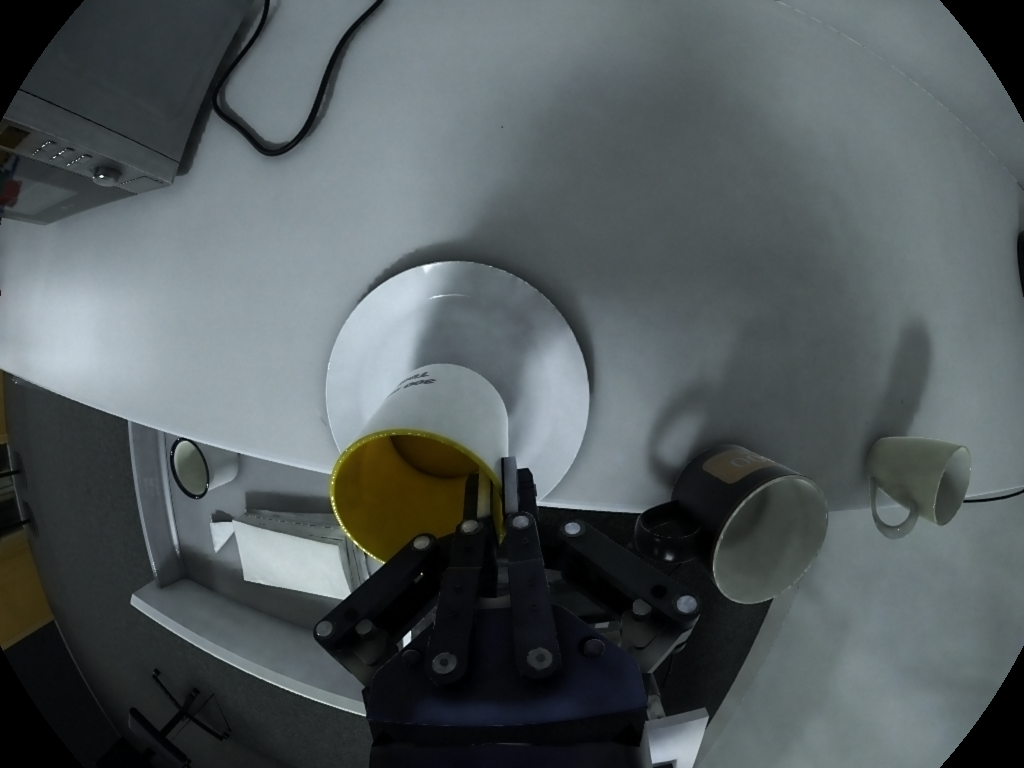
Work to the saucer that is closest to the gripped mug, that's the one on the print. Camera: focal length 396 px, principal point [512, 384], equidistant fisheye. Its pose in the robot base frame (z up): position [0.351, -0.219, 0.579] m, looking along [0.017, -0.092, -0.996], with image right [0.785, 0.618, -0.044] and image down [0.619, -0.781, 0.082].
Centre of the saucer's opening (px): [450, 400]
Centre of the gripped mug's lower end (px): [446, 421]
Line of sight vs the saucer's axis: 13°
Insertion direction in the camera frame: [0.04, -0.08, 1.00]
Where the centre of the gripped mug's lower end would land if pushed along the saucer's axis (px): [450, 418]
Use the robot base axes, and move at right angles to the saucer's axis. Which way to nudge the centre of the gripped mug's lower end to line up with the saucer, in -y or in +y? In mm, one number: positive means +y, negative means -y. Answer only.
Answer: +9.5
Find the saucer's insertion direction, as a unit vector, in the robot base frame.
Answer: [0.00, 0.00, -1.00]
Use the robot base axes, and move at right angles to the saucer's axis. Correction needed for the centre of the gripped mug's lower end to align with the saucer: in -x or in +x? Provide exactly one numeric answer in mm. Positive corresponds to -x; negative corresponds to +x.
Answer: +7.6
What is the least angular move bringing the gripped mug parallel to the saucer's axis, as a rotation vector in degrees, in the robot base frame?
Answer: [-10, -11, 0]
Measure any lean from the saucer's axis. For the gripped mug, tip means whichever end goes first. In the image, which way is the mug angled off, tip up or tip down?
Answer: Tip up
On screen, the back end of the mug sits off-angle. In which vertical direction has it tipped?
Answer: Down
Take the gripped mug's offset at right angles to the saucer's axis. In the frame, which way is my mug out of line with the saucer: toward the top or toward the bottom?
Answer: bottom
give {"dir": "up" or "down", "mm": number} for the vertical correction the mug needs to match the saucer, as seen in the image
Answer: {"dir": "up", "mm": 12.2}
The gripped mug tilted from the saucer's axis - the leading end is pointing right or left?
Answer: Left
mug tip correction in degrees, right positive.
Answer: 3
